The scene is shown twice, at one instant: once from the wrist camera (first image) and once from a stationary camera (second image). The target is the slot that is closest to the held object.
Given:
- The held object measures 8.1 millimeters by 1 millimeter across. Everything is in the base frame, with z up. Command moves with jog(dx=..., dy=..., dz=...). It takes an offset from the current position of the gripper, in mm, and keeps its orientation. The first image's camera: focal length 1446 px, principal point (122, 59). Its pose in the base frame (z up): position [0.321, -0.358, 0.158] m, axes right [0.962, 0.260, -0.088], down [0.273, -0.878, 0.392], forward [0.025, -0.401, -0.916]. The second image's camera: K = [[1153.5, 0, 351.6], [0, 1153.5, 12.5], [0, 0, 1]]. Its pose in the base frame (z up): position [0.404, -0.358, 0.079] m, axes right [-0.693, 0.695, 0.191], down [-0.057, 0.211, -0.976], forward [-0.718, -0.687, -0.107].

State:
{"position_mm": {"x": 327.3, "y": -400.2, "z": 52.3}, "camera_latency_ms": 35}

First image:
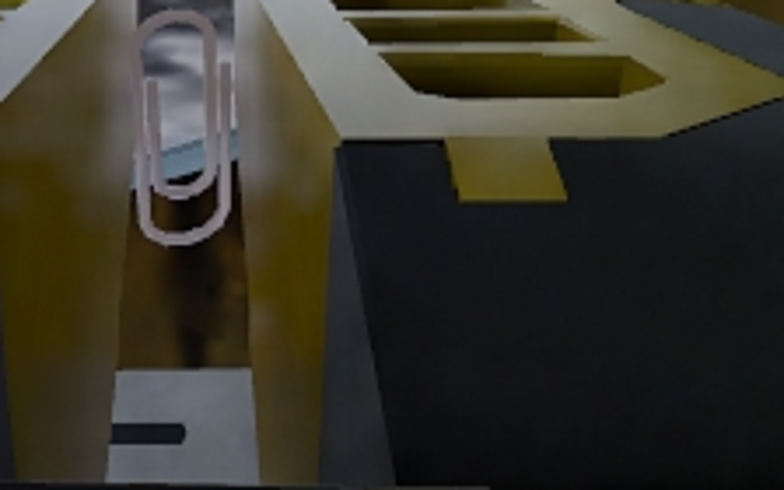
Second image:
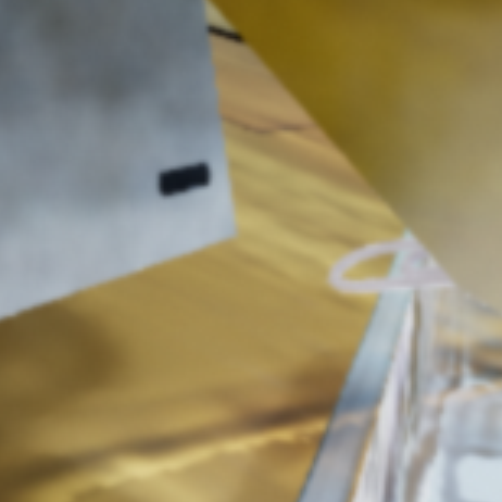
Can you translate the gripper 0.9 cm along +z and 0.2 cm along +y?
jog(dx=0.0, dy=2.0, dz=9.0)

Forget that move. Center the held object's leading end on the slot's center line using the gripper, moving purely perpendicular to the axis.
jog(dx=-4.6, dy=-5.2, dz=8.0)
